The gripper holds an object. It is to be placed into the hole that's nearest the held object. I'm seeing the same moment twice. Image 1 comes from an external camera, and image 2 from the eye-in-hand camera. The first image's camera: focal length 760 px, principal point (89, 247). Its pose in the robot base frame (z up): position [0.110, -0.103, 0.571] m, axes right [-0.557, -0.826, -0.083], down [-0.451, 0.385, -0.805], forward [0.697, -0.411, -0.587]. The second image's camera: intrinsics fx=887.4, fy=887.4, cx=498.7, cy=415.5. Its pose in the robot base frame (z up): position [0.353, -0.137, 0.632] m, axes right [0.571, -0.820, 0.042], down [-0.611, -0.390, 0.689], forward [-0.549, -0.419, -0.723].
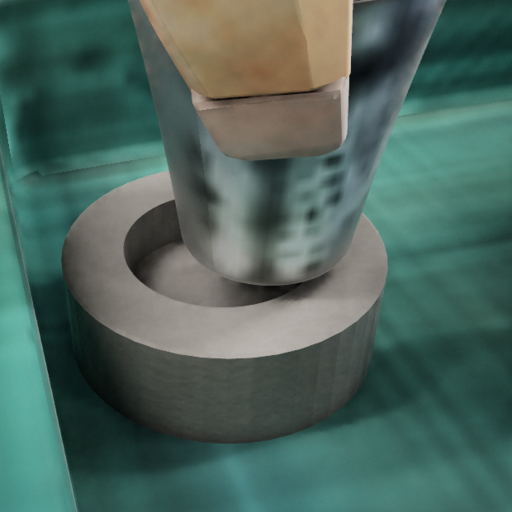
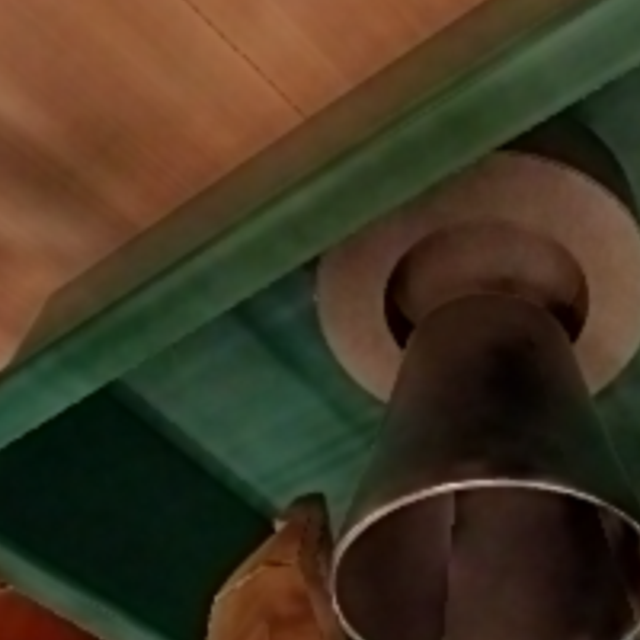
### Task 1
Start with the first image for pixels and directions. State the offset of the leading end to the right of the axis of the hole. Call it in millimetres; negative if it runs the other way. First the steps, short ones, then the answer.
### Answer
Leading end at (264, 237), hole at (219, 244)
Gap along the axis ≈ 4.6 mm
Pushed straight in, it lands at (263, 250)
Its miss has a component of 44.3 px to the right
Scale that way ≈ 3.65 px/mm
Offset = 44.3 / 3.65 = 12.1 mm
Final answer: 12.1
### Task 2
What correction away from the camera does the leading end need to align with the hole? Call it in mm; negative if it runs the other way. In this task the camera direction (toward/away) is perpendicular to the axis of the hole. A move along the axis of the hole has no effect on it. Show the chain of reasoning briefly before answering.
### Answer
The first image: leading end at (264, 237), hole at (219, 244)
The second image: leading end at (488, 355), hole at (486, 308)
Let g be the gap along the axis, d the offset away from the first image's camera, and s the offset to the right in the first image
s ≈ 12.2 mm
In the first image it looks 2.1 mm out along the axis: 0.81 g + 0.59 d - 0.02 s = 2.1
In the second image it looks -0.3 mm across the axis (right is positive): 0.99 d + 0.15 s = -0.3
Solving: g = 4.5 mm, d = -2.2 mm
Final answer: 2.2
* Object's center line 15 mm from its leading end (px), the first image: (267, 191)
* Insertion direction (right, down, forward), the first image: [0.08, 0.81, 0.59]
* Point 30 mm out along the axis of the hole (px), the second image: (490, 383)
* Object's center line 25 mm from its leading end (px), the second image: (490, 419)
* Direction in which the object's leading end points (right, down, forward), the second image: [-0.03, -0.69, 0.72]
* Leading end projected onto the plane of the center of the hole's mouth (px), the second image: (487, 344)
